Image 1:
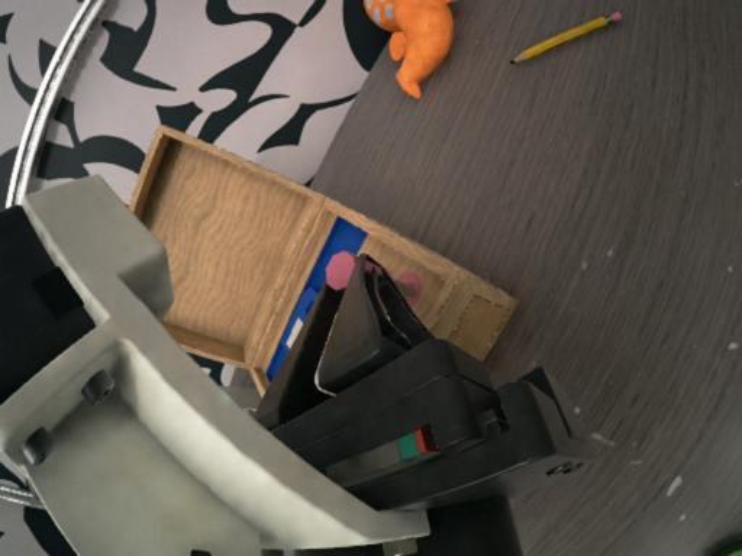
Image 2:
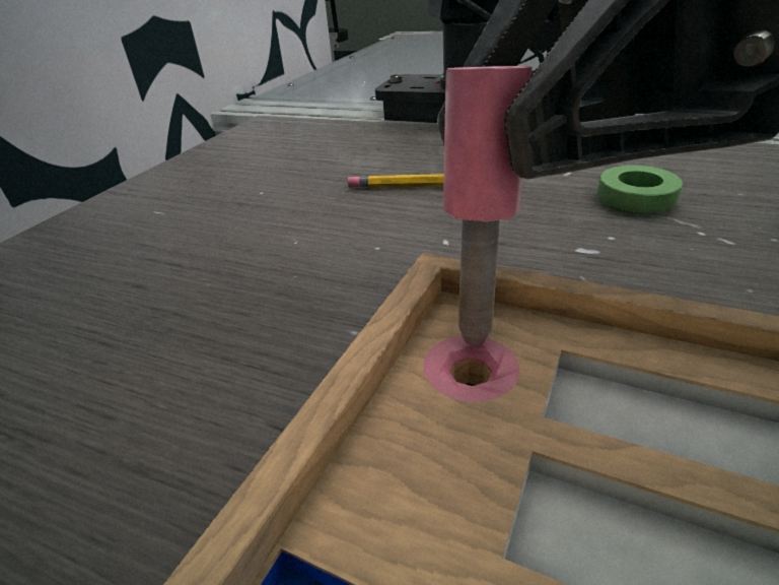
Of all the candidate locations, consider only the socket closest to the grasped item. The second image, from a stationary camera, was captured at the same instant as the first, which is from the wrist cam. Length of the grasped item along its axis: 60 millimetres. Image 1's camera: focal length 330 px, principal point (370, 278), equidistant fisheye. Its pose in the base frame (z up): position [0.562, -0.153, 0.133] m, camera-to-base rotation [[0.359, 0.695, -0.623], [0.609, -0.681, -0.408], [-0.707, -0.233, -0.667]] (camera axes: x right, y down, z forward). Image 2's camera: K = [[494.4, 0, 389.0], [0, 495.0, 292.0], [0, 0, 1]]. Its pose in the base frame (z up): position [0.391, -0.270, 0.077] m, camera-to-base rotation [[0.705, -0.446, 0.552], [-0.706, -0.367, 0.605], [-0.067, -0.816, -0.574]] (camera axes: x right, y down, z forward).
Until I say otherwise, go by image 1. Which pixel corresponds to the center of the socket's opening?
(406, 290)
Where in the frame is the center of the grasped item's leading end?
(413, 293)
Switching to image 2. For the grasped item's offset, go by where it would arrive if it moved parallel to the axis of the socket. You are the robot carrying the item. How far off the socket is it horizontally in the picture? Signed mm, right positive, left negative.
+0.6 mm
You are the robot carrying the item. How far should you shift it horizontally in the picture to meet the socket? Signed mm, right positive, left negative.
-0.6 mm
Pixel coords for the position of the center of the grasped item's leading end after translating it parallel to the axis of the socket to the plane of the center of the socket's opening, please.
(474, 346)
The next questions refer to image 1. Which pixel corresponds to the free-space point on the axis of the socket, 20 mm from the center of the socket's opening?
(381, 282)
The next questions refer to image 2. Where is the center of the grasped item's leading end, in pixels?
(474, 340)
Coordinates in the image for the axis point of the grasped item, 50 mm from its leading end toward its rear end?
(486, 122)
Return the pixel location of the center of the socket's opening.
(470, 366)
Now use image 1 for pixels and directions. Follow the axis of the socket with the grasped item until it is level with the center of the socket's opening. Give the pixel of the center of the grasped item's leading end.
(415, 294)
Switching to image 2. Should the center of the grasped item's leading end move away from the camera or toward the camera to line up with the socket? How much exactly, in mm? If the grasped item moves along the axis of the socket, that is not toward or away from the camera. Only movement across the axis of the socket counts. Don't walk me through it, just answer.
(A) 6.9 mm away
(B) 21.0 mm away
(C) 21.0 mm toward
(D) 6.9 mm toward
D
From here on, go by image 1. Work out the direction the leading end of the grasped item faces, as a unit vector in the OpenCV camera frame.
[0.58, 0.19, 0.79]
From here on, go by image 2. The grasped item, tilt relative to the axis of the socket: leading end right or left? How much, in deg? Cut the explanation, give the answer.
left, 1°
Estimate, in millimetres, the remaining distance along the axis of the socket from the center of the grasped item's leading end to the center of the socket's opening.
1.8 mm
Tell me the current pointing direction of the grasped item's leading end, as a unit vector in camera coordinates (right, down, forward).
[0.03, 0.91, 0.42]
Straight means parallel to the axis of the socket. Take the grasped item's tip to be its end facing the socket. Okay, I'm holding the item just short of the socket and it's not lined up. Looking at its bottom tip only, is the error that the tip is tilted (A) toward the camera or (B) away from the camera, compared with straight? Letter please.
A
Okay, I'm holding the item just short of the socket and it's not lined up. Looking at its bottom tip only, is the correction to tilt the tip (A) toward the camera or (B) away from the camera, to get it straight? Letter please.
B
